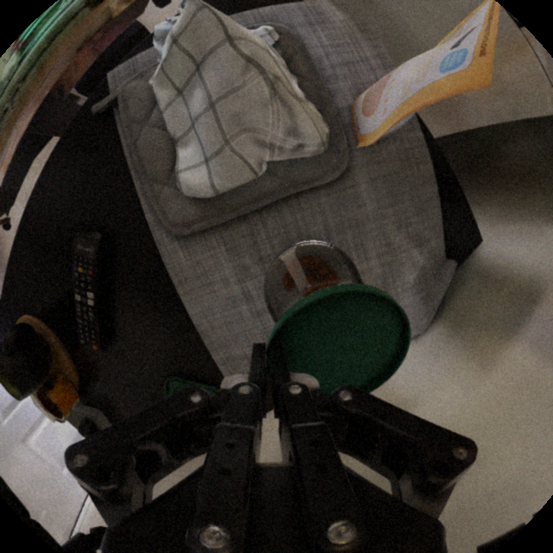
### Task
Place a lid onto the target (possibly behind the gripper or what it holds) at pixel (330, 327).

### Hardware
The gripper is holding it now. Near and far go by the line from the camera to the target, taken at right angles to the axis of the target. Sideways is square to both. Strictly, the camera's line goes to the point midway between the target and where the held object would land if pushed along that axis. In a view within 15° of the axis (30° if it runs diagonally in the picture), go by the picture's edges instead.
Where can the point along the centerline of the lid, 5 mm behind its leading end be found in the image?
(342, 354)
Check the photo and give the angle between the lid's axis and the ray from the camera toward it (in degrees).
44°
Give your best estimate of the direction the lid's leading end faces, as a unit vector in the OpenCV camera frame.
[-0.03, -0.39, 0.92]
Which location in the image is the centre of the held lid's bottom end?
(340, 349)
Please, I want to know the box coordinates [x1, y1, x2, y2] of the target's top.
[279, 279, 377, 366]
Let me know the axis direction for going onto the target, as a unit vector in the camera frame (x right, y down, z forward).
[-0.03, -0.31, 0.95]
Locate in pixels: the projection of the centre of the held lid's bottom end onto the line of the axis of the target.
(340, 349)
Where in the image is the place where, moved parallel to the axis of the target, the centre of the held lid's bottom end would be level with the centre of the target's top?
(330, 327)
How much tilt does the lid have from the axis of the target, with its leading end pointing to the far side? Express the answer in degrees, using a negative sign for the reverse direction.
-4
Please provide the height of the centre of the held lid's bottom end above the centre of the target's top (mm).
26 mm
